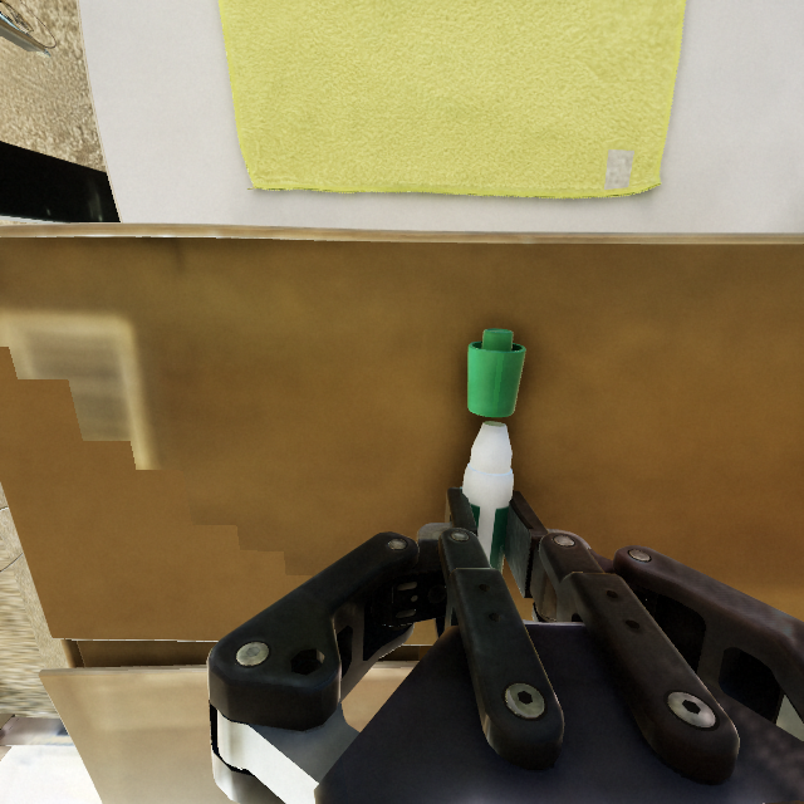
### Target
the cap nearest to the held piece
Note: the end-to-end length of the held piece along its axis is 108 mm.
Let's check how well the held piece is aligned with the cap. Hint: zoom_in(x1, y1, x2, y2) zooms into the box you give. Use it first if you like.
zoom_in(380, 370, 560, 550)
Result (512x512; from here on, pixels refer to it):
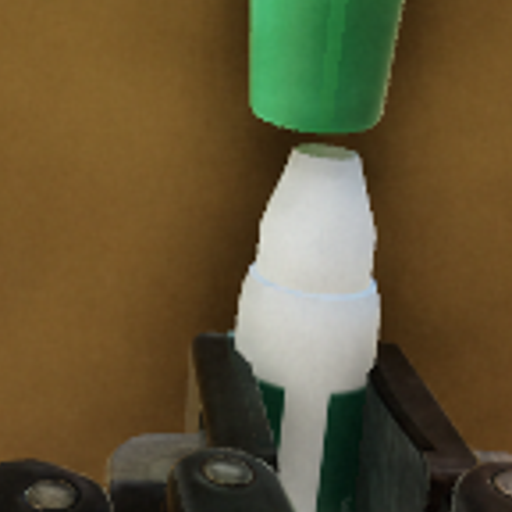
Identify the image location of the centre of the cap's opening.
[315, 111]
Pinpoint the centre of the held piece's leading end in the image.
[326, 151]
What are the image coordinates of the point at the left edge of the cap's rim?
[256, 105]
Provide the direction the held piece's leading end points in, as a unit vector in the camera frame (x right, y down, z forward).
[0.07, -0.98, -0.18]
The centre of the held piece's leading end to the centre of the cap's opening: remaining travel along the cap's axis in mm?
5.1 mm
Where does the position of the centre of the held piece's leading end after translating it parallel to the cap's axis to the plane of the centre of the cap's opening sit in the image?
[330, 114]
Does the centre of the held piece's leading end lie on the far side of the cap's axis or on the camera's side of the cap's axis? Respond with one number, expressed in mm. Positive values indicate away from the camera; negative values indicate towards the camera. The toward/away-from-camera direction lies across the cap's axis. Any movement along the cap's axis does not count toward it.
-0.3
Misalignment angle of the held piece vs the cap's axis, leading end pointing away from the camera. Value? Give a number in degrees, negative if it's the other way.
8
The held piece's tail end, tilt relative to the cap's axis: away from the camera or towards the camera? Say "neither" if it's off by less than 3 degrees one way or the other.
towards
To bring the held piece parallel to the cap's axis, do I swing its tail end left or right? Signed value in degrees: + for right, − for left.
1
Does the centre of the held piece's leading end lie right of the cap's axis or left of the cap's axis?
right
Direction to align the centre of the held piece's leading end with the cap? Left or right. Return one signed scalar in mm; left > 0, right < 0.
1.9
